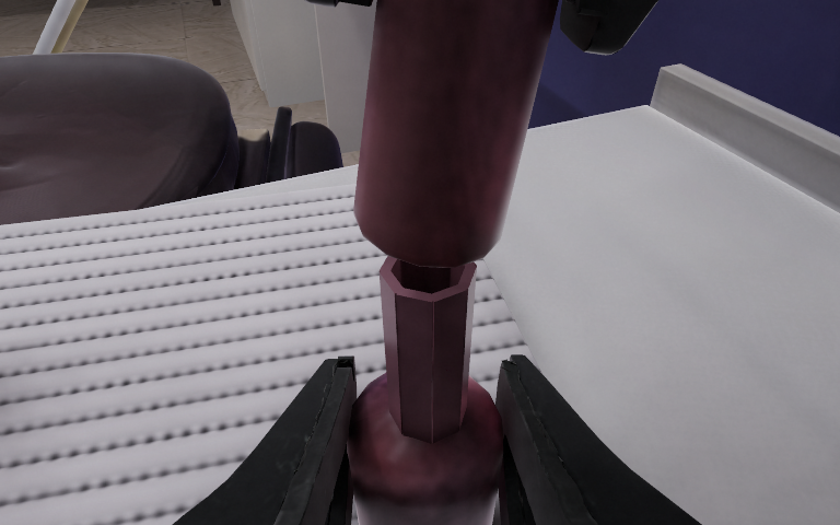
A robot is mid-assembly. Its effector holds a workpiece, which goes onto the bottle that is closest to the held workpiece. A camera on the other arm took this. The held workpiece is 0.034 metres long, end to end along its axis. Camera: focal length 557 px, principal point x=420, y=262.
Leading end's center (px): x=426, y=224
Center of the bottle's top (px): x=428, y=268
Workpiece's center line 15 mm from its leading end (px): x=450, y=90
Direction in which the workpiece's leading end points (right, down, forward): [-0.14, 0.78, 0.60]
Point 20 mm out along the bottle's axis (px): x=430, y=121
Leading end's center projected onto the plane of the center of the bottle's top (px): x=426, y=294
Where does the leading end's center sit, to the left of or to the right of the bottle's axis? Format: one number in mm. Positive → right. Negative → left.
-0.2
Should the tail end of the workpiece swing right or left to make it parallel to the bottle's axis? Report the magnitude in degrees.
8 deg left
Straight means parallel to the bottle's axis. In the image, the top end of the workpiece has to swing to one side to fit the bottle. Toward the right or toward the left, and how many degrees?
Toward the left, 8°
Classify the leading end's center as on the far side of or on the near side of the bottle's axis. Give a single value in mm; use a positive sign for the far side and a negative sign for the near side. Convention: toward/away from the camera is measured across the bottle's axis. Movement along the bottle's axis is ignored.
-4.8
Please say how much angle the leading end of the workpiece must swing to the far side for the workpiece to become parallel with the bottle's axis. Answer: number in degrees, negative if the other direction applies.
2
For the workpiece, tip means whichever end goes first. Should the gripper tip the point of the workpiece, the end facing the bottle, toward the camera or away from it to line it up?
Away from it
